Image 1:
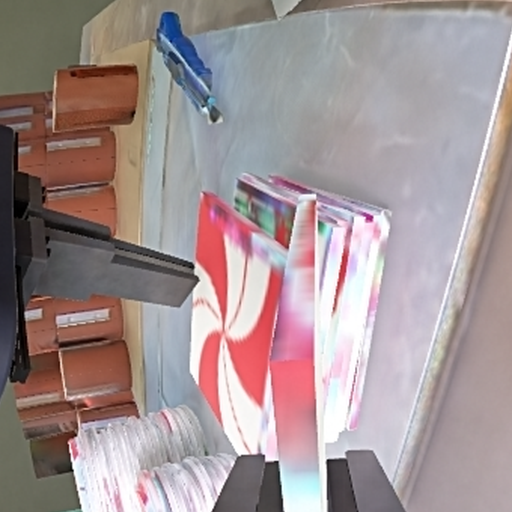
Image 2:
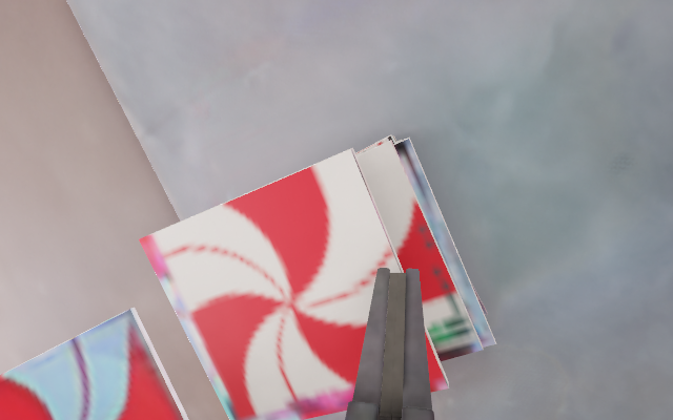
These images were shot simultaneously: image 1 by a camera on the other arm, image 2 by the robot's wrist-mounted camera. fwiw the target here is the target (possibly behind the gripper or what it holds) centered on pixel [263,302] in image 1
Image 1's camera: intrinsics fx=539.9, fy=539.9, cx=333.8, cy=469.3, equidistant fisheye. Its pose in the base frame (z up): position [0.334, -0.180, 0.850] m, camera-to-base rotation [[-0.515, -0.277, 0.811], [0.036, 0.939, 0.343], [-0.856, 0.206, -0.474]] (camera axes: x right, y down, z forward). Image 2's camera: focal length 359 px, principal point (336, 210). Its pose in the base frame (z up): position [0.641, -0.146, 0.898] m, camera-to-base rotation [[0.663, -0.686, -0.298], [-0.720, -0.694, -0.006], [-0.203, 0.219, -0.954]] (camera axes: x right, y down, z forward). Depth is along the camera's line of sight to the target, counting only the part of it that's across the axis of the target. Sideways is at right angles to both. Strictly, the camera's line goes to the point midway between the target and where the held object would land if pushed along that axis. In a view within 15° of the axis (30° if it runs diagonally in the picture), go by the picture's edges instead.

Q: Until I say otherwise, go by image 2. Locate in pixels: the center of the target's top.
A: (334, 287)
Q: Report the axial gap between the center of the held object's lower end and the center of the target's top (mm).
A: 18.4
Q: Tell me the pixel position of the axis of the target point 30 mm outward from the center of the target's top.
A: (318, 320)
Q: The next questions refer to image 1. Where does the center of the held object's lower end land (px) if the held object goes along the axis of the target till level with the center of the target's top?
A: (274, 326)
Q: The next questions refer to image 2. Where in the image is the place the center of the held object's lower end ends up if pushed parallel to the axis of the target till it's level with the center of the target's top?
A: (302, 286)
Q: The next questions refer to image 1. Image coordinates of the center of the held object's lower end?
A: (236, 330)
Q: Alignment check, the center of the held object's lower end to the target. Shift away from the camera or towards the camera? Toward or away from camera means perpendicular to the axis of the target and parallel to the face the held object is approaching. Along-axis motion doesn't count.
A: away
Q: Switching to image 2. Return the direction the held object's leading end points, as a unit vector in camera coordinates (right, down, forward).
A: [0.20, -0.22, 0.96]
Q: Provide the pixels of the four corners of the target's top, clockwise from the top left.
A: (198, 229), (391, 138), (484, 350), (289, 404)
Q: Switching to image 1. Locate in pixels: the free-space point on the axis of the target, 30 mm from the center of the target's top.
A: (201, 308)
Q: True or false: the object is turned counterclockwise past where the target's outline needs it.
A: False
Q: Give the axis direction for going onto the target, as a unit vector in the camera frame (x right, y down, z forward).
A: [0.86, -0.21, 0.47]
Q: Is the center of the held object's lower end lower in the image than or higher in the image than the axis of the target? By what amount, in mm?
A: 11.1 mm lower
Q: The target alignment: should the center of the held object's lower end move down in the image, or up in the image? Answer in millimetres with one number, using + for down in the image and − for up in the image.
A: -11.1
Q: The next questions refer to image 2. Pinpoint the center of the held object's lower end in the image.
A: (289, 305)
